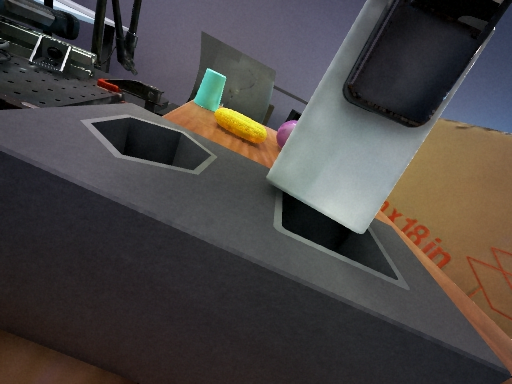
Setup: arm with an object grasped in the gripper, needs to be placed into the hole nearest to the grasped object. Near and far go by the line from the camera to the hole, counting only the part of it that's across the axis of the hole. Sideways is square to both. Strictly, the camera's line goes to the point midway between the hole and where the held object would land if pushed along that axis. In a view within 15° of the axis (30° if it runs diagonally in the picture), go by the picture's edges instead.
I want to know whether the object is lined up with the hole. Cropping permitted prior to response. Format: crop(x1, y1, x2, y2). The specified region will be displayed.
crop(170, 100, 440, 370)
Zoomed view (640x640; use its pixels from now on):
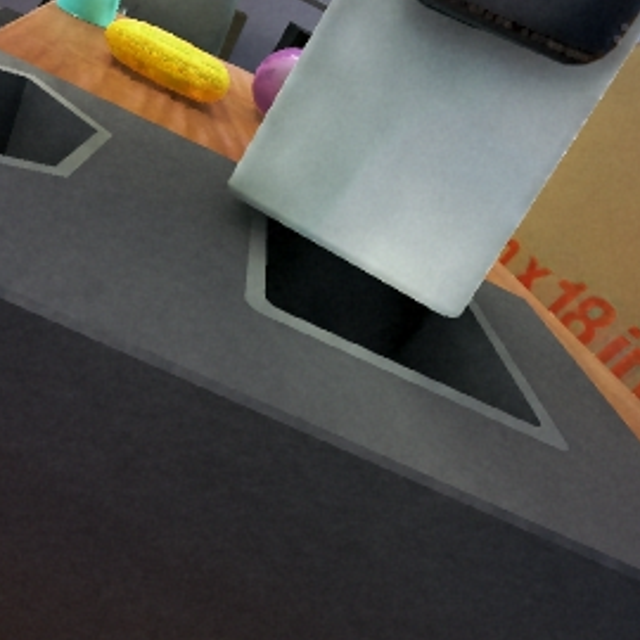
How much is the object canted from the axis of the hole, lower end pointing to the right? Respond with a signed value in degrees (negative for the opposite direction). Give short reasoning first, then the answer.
Lower end at (348, 222)
20 mm back along its center line: (416, 109)
If it were straight, that would be at (419, 110)
The difference has a component of 2.8 px to the left
At about 7.0 px/mm, that's 2.8 / 7.0 = 0.4 mm
Its tail end leans asin(0.4 / 20) = 1° that way, so its lower end points to the right
=> +1
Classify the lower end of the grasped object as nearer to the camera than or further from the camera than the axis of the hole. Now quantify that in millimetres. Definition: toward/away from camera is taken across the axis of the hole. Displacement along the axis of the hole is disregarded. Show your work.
Lower end at (348, 222), hole at (379, 287)
Gap along the axis ≈ 2.4 mm
Pushed straight in, it lands at (340, 234)
Its miss has a component of 24.2 px further from the camera
Scale that way ≈ 2.19 px/mm
Offset = 24.2 / 2.19 = 11.1 mm
=> 11.1 mm further
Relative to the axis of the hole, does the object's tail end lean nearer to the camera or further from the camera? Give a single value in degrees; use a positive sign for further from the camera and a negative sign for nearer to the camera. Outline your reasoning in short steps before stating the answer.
If it were straight, the object would be seen about 73° from end-on
It's seen about 74° from end-on
Its tail end leans 74 - 73 = 1° further from the camera, so its lower end points nearer to the camera
=> +1
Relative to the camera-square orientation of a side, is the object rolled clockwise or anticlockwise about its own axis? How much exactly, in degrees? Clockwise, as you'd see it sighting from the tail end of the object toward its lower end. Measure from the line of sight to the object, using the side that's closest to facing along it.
2 degrees anticlockwise
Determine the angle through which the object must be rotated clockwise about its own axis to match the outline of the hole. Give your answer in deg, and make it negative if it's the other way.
-16
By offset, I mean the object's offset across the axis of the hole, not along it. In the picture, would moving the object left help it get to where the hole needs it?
No
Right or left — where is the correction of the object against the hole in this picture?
Right
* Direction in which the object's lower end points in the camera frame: [-0.40, 0.83, 0.39]
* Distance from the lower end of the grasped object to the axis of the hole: 14.2 mm
